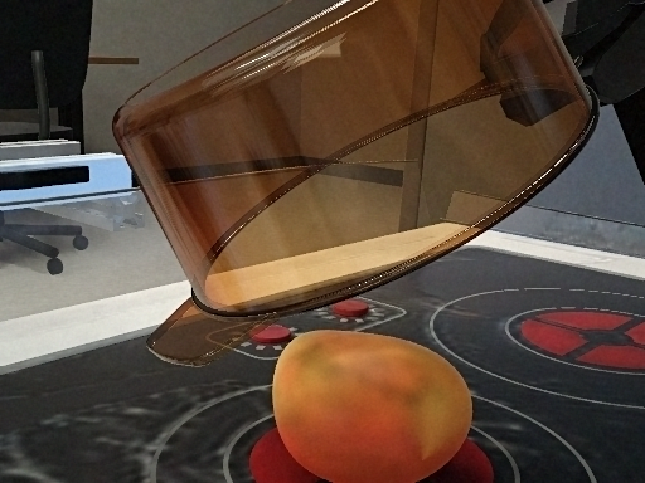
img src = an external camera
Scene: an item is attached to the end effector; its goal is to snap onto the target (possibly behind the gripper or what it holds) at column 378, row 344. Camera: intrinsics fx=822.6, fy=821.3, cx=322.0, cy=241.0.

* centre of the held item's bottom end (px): (384, 191)
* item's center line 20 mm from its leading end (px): (338, 100)
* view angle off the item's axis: 73°
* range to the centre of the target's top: 16.9 cm
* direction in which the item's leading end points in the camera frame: [0.46, 0.83, 0.31]
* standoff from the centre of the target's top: 31 mm
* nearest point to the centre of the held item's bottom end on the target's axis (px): (385, 191)
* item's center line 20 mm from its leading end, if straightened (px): (389, 87)
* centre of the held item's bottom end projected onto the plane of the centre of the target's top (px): (377, 343)
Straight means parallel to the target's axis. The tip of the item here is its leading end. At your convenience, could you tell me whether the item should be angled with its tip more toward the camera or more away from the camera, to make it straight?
Toward
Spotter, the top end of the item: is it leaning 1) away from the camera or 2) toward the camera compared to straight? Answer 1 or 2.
2
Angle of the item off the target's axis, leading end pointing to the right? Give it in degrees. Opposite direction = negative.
28
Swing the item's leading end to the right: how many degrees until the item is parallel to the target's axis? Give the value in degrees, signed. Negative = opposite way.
-28
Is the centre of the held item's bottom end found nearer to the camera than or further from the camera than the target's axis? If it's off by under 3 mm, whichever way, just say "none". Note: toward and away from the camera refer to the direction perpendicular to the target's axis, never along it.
none
